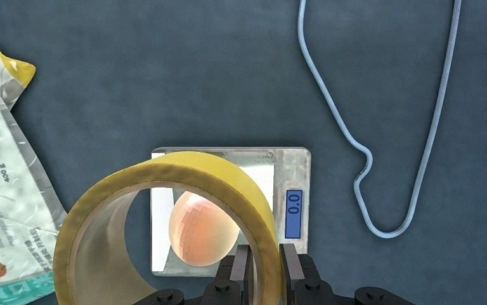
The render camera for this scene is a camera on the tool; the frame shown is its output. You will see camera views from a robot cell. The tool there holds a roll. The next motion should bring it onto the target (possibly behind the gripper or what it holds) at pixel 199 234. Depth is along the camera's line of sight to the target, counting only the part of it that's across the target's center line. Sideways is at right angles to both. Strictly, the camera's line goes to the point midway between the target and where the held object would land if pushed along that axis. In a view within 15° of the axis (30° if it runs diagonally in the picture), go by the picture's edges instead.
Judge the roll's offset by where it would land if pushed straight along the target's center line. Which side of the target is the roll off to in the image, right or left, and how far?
Left, 4.1 mm
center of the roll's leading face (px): (190, 236)
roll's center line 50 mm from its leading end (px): (165, 276)
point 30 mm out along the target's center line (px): (188, 253)
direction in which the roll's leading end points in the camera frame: [0.06, -0.10, 0.99]
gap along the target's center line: 12.0 mm
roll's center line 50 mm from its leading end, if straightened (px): (167, 275)
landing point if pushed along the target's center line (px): (194, 229)
